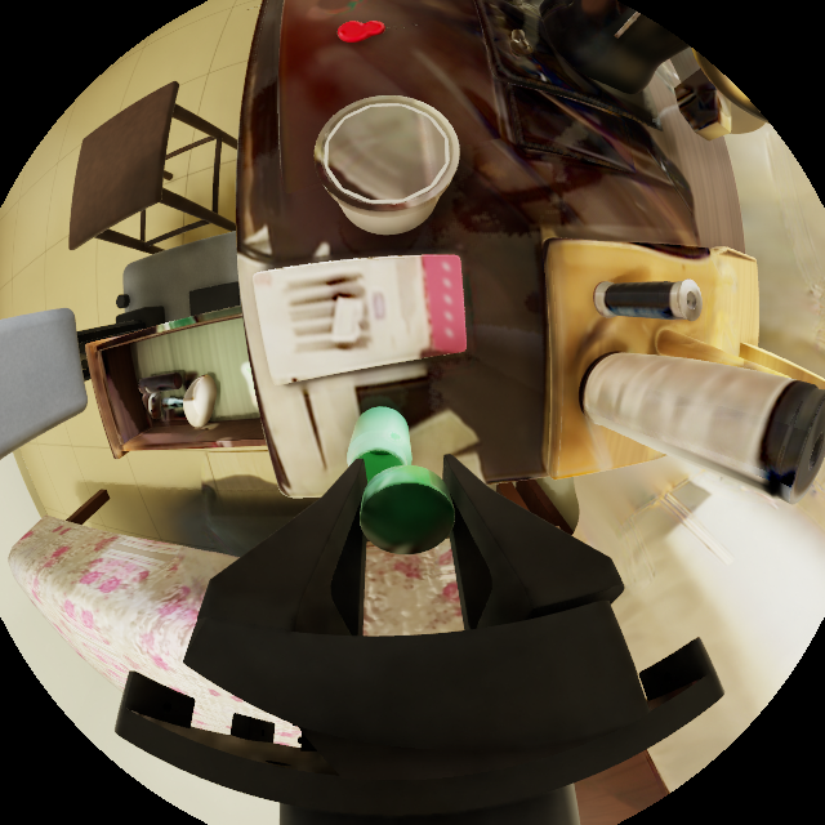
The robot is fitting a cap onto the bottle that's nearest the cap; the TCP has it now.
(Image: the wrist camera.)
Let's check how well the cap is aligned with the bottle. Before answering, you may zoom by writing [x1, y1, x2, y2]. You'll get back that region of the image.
[310, 390, 500, 580]
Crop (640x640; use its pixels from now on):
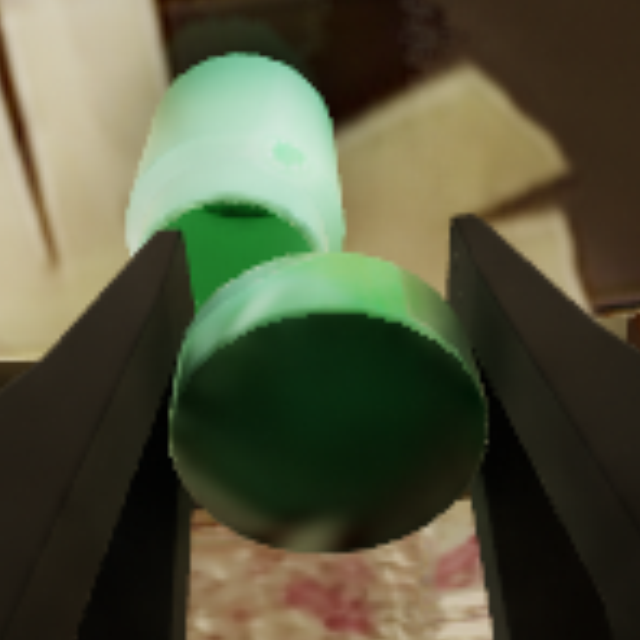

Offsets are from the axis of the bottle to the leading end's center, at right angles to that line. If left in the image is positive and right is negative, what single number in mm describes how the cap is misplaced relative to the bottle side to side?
-10 mm

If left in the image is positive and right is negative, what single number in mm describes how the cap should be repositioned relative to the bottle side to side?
+10 mm

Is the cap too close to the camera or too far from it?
Too close

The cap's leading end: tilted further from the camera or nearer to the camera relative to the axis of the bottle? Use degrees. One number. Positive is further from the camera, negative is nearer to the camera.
-1
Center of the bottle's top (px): [231, 283]
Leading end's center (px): [325, 376]
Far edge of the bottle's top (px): [233, 365]
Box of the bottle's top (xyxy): [131, 192, 331, 365]
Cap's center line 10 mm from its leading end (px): [329, 440]
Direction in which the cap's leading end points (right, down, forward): [-0.06, -0.34, 0.94]
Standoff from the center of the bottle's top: 28 mm
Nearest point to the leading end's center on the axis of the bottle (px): [222, 419]
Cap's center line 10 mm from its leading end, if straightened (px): [329, 439]
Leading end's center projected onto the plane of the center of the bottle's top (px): [315, 245]
